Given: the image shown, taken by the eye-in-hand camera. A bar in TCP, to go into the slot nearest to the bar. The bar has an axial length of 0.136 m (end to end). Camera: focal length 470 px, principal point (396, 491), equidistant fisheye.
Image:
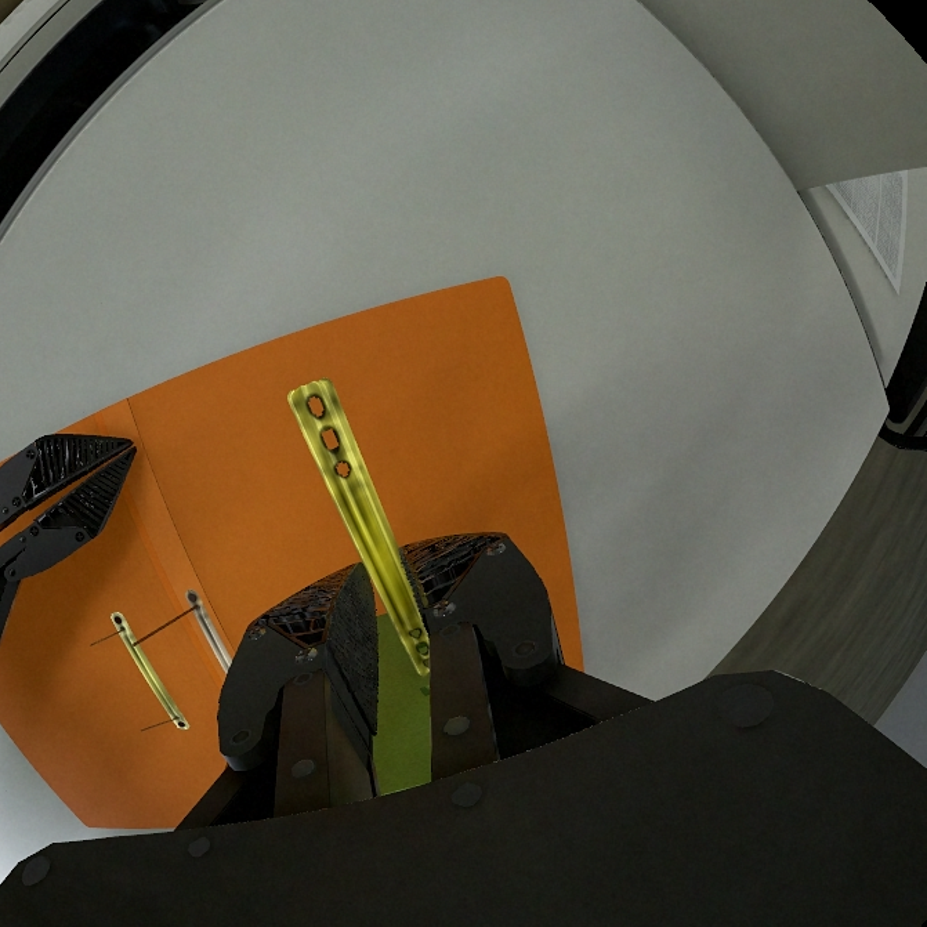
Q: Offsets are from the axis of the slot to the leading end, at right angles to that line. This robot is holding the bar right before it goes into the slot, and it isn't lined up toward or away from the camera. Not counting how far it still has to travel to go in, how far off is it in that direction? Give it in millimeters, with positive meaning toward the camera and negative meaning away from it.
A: -2.5 mm

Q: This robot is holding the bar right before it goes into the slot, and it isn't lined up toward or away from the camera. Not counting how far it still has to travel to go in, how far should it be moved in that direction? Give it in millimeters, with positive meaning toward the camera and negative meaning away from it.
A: +2.5 mm

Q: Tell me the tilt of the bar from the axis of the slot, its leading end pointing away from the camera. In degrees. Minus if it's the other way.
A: 15

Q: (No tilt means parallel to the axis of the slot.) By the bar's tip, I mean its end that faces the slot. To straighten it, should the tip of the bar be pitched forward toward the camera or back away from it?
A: The tip should be pitched forward toward the camera.

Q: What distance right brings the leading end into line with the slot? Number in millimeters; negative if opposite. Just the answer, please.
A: 0.7

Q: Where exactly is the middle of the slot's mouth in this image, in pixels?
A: (440, 686)

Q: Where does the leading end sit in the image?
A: (433, 671)

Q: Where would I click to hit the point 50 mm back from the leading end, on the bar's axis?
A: (399, 598)

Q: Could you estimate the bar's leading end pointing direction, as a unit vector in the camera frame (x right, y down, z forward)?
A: [0.30, 0.80, 0.52]

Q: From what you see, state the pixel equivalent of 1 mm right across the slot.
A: 2.3

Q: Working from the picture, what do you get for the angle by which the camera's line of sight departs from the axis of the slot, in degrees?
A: 50°

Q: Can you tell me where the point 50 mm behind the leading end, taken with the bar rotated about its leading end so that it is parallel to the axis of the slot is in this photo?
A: (398, 577)

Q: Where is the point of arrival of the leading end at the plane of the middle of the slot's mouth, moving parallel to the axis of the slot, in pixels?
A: (437, 683)
